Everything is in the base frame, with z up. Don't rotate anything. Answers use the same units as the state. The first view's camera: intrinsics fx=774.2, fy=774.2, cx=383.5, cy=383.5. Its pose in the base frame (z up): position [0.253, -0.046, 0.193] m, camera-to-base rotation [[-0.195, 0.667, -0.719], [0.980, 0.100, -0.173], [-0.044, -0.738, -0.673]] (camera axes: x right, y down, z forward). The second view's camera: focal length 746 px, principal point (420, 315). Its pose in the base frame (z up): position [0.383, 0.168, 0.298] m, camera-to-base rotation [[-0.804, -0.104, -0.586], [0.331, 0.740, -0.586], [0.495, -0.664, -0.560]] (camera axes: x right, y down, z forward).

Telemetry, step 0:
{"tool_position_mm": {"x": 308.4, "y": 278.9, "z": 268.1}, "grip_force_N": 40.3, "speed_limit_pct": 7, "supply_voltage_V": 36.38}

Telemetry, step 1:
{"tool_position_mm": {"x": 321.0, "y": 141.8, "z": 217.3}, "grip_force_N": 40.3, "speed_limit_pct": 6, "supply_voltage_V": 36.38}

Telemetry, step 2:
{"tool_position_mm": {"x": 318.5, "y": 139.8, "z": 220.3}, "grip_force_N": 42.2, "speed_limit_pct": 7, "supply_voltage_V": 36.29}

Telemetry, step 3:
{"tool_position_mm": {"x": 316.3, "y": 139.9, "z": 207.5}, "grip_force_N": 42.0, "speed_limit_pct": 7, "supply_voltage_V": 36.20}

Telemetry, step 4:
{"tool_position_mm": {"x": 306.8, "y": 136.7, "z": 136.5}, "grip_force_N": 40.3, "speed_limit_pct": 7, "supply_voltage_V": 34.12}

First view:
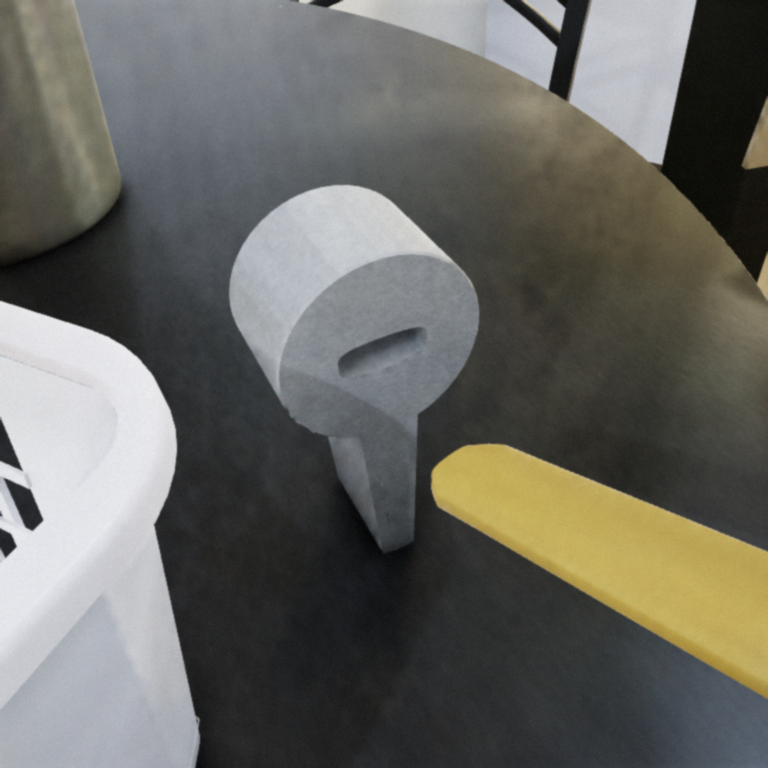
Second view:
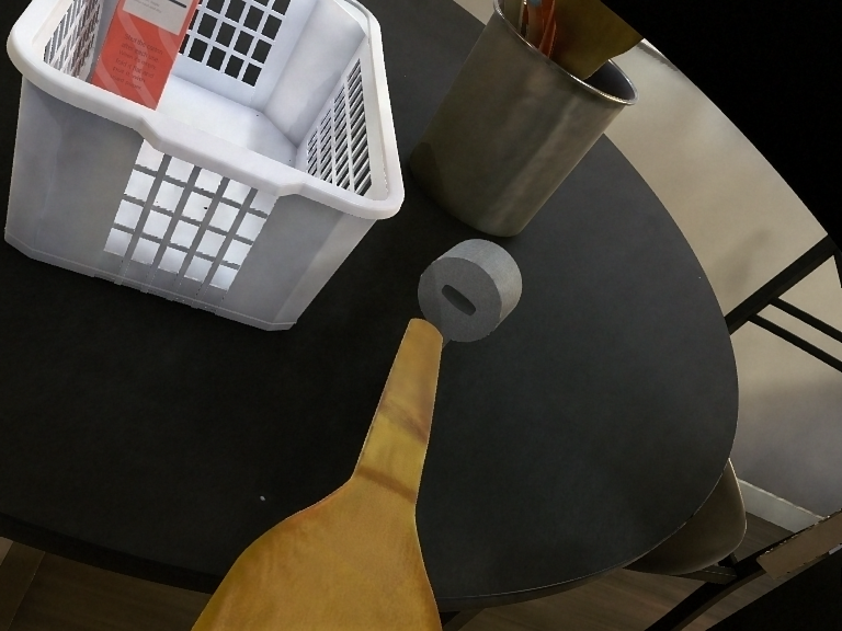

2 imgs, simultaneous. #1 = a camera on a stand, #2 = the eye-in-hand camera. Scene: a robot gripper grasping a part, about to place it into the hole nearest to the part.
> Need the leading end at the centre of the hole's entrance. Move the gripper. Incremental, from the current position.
{"x": -27.9, "y": -19.9, "z": 4.6}

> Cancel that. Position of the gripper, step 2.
{"x": 318.5, "y": 139.8, "z": 220.3}
